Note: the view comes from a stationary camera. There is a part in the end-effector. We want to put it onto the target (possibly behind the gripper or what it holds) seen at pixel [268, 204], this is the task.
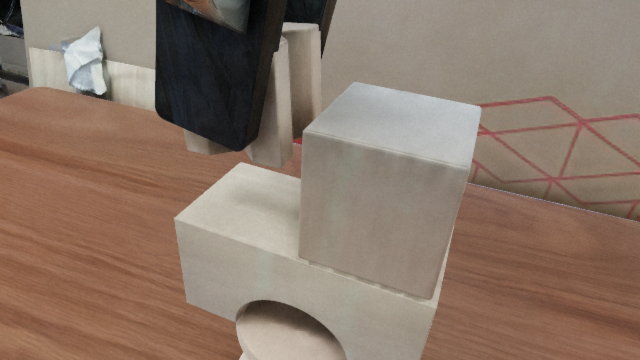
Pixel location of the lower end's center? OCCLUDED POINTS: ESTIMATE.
[258, 138]

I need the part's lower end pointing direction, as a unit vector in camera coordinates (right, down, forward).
[0.01, 0.86, 0.51]

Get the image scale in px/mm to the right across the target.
4.1

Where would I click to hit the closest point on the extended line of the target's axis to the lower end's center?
[268, 152]

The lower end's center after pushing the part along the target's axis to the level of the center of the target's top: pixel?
[259, 188]

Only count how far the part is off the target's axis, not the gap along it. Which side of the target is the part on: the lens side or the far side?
the far side

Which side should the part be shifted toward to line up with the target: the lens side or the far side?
the lens side

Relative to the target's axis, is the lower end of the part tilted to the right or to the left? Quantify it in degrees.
right, 4.1°

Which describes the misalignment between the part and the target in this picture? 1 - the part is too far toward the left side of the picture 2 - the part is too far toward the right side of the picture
1

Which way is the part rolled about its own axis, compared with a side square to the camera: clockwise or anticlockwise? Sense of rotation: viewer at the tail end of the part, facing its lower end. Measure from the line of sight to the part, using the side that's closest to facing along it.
clockwise

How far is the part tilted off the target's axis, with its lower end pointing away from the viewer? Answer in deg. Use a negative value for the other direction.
-3.2

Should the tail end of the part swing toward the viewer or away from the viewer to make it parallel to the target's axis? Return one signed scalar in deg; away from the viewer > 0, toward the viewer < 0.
-3.2
